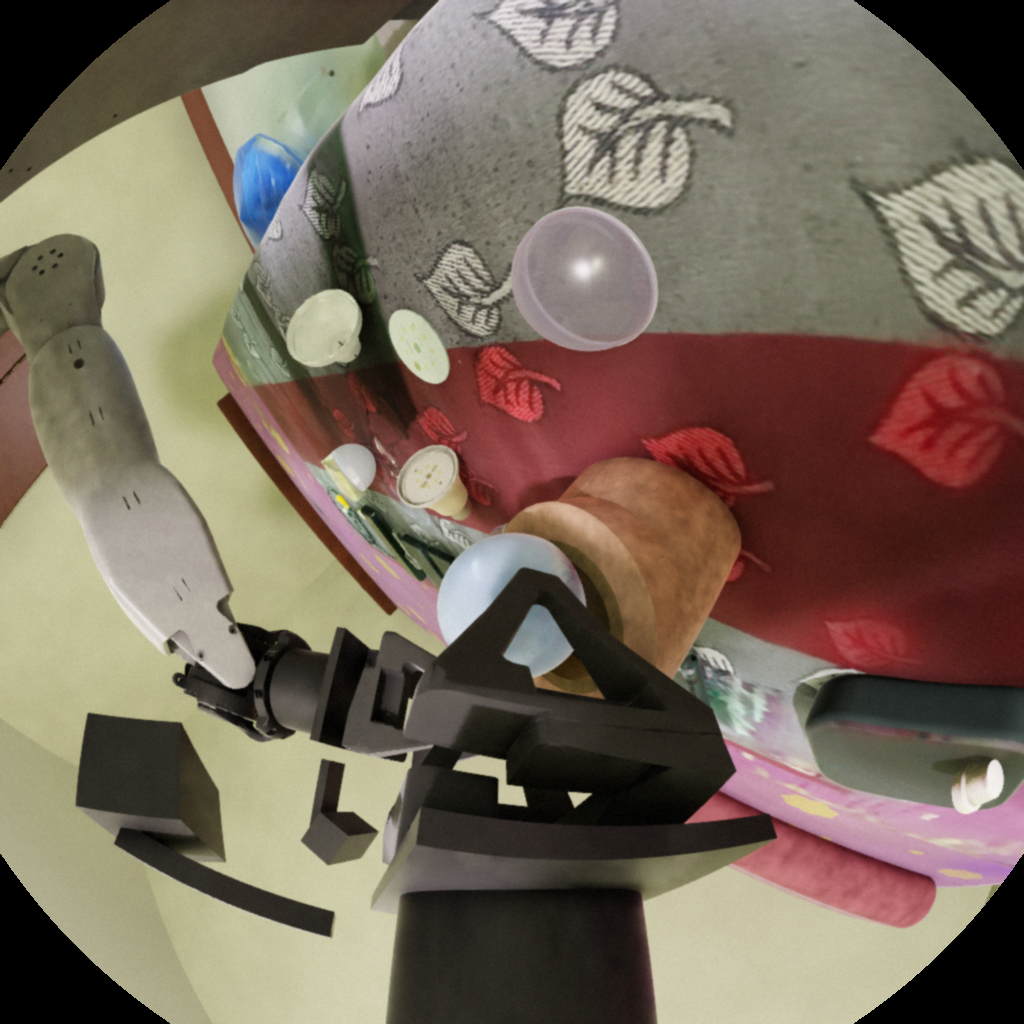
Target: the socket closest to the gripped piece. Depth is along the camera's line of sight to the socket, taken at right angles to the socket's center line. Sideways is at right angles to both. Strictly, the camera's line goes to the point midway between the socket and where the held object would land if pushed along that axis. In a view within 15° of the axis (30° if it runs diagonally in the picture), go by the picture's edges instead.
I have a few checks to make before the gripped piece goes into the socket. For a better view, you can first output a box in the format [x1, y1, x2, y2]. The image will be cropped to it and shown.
[410, 430, 700, 720]
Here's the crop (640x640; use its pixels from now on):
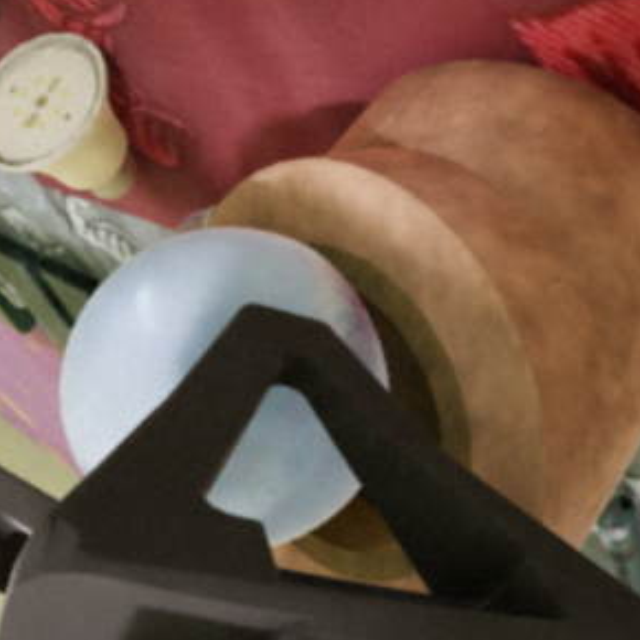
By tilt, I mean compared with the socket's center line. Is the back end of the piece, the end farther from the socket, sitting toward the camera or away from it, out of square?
Toward the camera
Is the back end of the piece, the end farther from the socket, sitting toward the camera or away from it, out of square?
Toward the camera
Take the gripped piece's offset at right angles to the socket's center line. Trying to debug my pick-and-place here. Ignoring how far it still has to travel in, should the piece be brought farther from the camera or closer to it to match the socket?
Farther
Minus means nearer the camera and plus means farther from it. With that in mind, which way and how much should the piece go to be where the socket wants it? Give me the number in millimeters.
+8.6 mm
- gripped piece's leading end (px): [272, 375]
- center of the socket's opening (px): [327, 418]
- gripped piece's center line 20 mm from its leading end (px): [193, 400]
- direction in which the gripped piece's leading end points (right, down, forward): [0.73, -0.08, 0.68]
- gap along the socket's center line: 16.2 mm
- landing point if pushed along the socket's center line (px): [333, 355]
